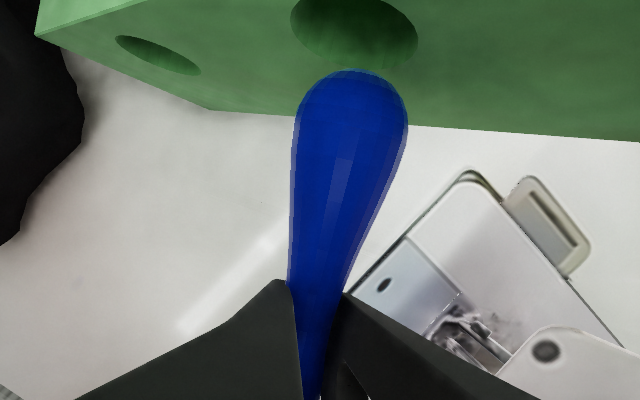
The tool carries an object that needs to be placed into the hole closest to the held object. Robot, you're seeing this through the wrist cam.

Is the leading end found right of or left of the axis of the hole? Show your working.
Leading end at (363, 72), hole at (352, 38)
Gap along the axis ≈ 5.6 mm
Pushed straight in, it lands at (370, 42)
Its miss has a component of 19.0 px right
Scale that way ≈ 5.44 px/mm
Offset = 19.0 / 5.44 = 3.5 mm
Answer: right
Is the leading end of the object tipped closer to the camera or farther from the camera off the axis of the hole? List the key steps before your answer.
Leading end at (363, 72)
50 mm back along its center line: (305, 318)
If it were straight, that would be at (302, 331)
The difference has a component of 11.9 px farther from the camera
At about 2.46 px/mm, that's 11.9 / 2.46 = 4.8 mm
Its back end leans asin(4.8 / 50) = 6° that way, so its leading end points closer to the camera
Answer: closer
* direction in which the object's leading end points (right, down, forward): [0.22, -0.97, -0.14]
